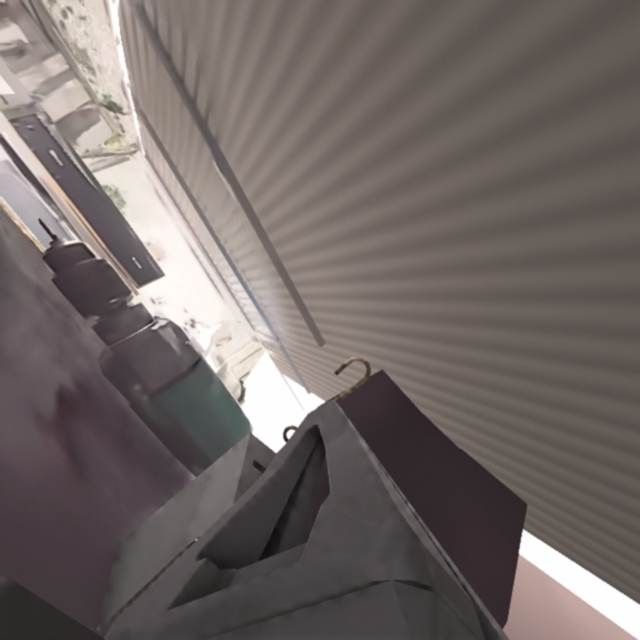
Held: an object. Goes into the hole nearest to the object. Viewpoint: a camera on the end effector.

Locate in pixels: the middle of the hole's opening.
[261, 468]
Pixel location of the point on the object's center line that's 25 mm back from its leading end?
[328, 405]
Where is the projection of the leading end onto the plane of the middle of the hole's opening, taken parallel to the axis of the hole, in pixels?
[261, 459]
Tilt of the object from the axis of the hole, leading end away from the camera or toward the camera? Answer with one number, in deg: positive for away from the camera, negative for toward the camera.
-8
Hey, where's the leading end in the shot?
[284, 441]
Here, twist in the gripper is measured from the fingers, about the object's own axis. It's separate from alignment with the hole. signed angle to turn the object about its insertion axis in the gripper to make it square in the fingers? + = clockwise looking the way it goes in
-23°
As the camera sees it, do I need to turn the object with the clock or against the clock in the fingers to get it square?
against
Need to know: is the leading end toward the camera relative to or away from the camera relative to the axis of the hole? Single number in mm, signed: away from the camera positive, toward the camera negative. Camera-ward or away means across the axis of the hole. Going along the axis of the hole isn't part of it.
3.5
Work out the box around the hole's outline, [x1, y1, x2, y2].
[252, 460, 269, 476]
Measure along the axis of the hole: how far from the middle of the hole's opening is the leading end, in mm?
13.8 mm
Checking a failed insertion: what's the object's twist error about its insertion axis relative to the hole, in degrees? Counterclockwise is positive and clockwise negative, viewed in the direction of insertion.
-25°
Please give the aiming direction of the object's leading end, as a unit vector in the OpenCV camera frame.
[-0.78, 0.63, -0.01]
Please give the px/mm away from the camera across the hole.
1.5
